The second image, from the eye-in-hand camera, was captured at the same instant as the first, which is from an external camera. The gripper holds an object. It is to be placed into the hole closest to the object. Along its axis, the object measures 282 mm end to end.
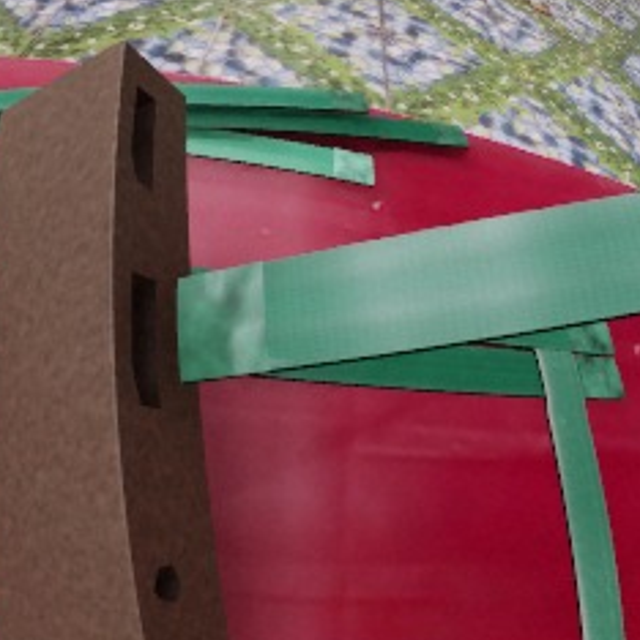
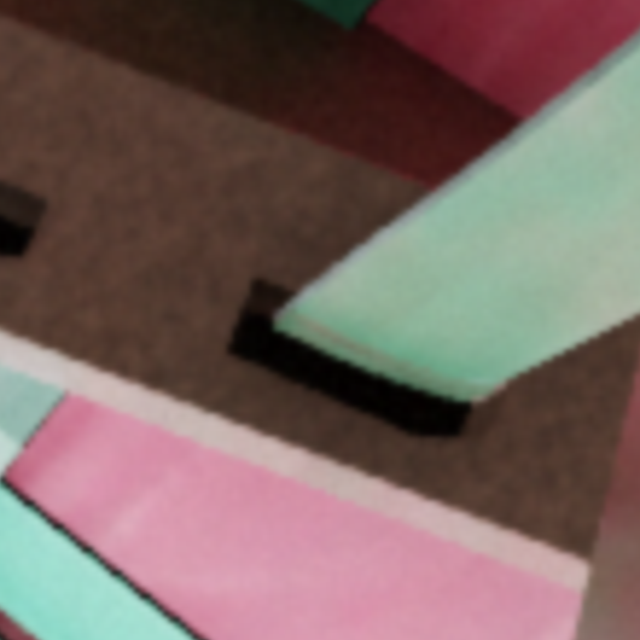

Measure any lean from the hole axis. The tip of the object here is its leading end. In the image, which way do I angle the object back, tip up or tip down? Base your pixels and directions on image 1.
Tip down

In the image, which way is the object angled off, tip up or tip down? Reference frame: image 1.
Tip up
